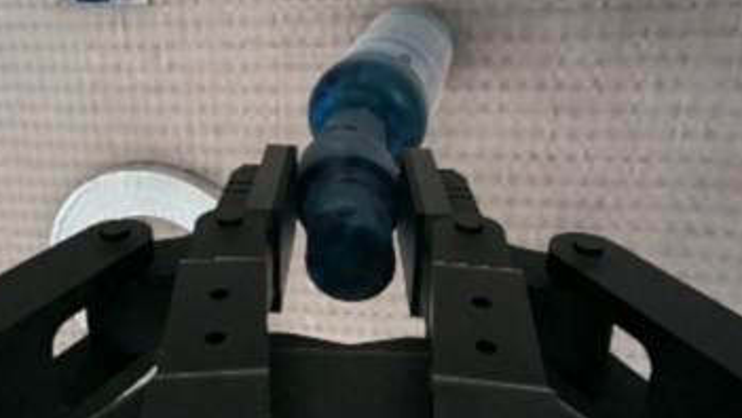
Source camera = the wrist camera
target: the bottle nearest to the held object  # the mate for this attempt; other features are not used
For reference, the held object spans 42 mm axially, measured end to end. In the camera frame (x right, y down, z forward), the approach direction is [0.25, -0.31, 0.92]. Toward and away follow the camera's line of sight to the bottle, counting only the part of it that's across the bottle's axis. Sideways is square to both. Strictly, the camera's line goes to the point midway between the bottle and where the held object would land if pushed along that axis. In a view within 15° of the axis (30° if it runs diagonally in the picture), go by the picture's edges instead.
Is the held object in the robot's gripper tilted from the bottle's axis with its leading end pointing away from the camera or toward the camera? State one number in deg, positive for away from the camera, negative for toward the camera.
+6
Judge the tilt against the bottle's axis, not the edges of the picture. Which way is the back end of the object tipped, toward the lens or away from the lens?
Toward the lens
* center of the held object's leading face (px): (347, 174)
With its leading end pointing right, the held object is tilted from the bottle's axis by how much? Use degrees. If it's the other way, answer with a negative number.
-11
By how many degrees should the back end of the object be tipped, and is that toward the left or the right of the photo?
11°, toward the left.
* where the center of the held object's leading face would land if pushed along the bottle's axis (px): (361, 149)
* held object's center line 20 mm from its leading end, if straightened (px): (326, 210)
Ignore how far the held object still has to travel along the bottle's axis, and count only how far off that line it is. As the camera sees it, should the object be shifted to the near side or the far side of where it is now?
the far side
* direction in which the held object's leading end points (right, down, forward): [0.04, -0.32, 0.95]
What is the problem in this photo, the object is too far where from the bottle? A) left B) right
B
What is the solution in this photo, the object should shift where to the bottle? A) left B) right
A
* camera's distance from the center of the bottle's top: 18.7 cm
